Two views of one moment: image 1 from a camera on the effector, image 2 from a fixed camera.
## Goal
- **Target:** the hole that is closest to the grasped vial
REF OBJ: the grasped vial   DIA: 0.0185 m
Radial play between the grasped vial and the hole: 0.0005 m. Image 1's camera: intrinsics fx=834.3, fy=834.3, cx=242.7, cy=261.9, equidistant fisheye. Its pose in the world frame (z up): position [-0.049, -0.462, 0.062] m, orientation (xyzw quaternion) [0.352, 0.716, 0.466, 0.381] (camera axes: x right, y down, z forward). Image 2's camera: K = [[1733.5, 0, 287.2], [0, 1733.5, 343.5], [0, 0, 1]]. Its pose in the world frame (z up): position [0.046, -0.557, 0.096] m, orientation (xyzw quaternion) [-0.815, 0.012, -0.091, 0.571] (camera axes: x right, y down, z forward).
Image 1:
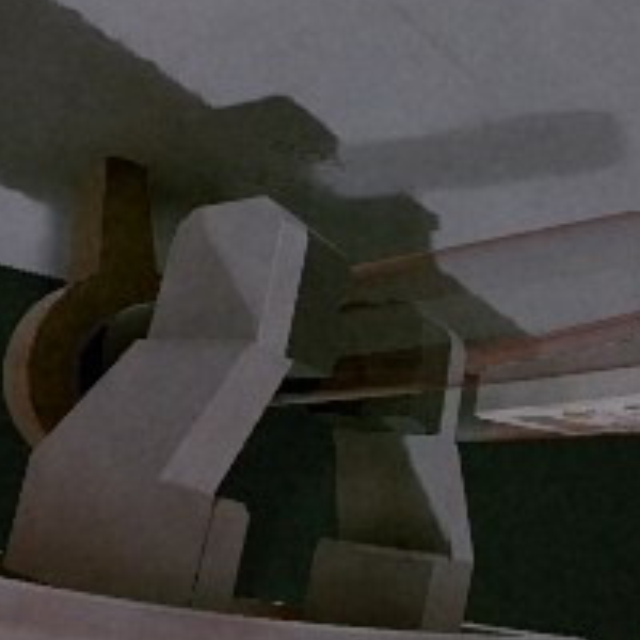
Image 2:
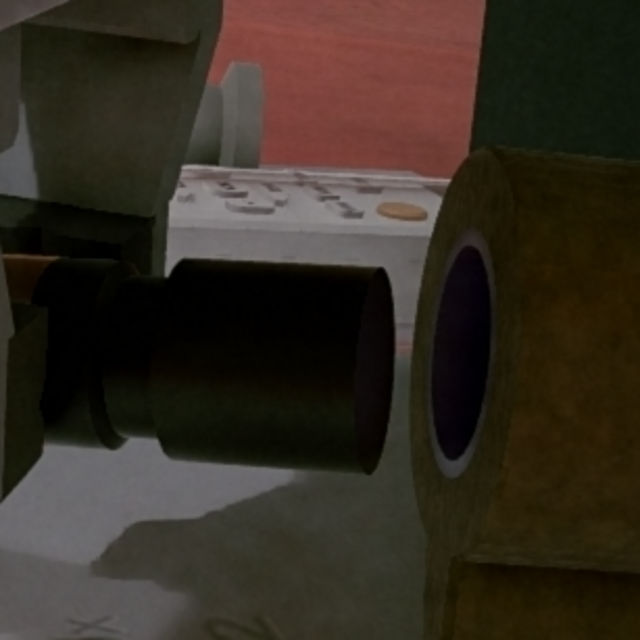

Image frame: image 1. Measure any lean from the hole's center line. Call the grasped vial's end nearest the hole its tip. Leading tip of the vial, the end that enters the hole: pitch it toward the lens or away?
Away

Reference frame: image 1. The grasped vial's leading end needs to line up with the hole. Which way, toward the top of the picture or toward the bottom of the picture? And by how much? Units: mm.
down, 2.3 mm

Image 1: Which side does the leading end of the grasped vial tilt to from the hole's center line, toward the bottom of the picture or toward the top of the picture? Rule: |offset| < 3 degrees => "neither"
neither
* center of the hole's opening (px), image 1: [132, 375]
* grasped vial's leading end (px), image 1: [145, 360]
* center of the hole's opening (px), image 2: [459, 352]
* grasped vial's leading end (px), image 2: [376, 371]
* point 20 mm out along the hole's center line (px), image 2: [239, 333]
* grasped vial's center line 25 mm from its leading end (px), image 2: [110, 354]
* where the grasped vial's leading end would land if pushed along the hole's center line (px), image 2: [458, 378]
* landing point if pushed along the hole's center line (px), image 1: [129, 362]

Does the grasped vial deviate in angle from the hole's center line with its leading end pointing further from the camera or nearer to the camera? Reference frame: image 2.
nearer

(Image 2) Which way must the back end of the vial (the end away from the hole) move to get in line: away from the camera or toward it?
Toward it

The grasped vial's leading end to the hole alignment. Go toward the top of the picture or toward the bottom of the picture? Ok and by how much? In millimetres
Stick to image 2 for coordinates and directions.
up, 2.2 mm

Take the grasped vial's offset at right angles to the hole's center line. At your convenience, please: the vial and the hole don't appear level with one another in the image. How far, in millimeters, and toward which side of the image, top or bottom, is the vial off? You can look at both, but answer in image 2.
Toward the bottom, 2.2 mm
